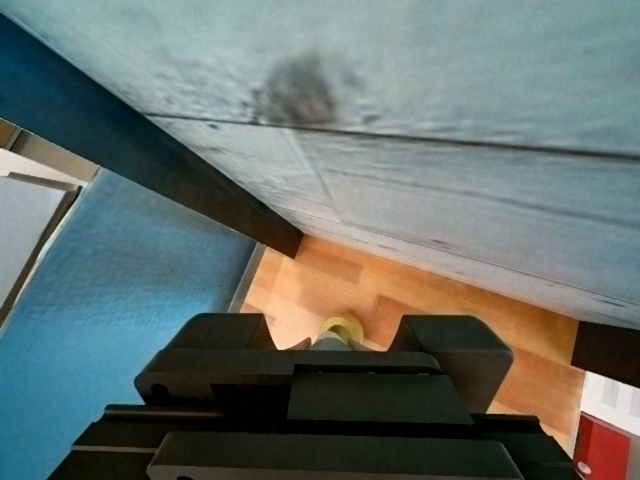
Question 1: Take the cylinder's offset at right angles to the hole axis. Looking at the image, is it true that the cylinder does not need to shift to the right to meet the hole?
No

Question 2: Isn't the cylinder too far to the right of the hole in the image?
No

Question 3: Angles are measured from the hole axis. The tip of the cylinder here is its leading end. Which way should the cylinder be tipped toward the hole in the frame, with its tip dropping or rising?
rising

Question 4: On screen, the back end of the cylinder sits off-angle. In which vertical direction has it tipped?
Up

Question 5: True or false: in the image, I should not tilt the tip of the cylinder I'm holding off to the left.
True
